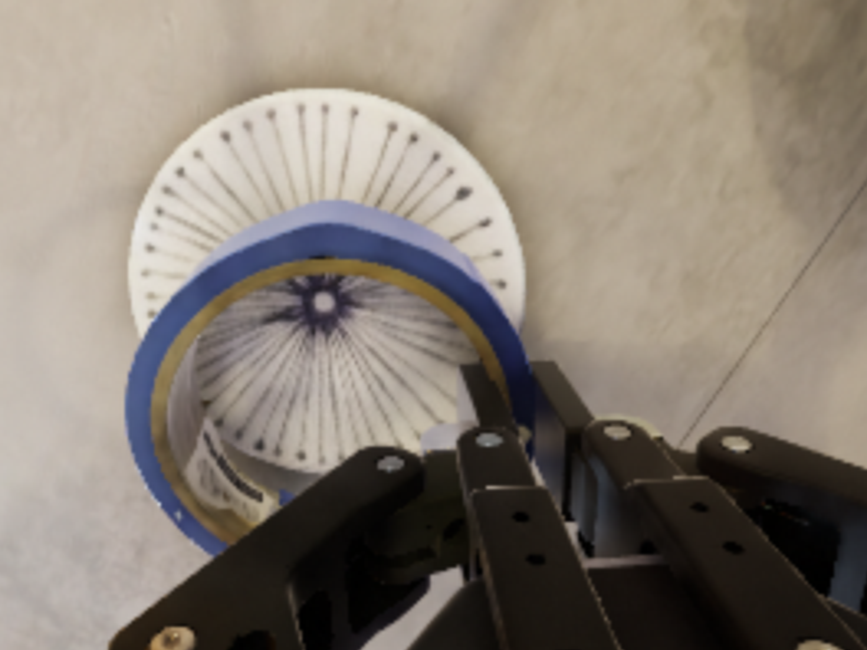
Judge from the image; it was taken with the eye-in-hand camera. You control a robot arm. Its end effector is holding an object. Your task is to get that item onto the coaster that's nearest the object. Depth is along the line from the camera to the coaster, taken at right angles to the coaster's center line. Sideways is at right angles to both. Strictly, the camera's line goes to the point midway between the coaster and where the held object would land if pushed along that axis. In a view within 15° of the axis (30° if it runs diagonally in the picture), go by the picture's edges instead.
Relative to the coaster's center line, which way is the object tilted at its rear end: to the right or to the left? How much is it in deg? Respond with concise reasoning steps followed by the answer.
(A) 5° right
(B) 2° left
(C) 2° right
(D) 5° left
Leading end at x=338, y=381
20 mm back along its center line: x=335, y=418
If it were straight, that would be at x=327, y=416
The difference has a component of 8.2 px to the right
At about 4.23 px/mm, that's 8.2 / 4.23 = 1.9 mm
Its rear end leans asin(1.9 / 20) = 5° that way, so its leading end points to the left
Answer: A

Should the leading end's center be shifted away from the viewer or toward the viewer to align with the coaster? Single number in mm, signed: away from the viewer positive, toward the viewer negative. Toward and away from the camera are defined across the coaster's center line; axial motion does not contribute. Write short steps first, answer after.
Leading end at x=338, y=381, coaster at x=323, y=304
Gap along the axis ≈ 5.1 mm
Pushed straight on, it lands at x=340, y=373
Its miss has a component of 58.5 px away from the viewer
Scale that way ≈ 3.48 px/mm
Offset = 58.5 / 3.48 = 16.8 mm
Answer: -16.8

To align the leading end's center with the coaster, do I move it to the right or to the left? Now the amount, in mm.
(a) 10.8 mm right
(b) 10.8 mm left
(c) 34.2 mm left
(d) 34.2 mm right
b

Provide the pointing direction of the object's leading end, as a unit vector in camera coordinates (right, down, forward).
[-0.03, -0.39, 0.92]

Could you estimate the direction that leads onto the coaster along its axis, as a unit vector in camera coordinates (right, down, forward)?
[0.07, -0.38, 0.92]

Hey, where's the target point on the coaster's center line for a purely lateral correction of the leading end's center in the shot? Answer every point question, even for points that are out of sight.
x=320, y=310
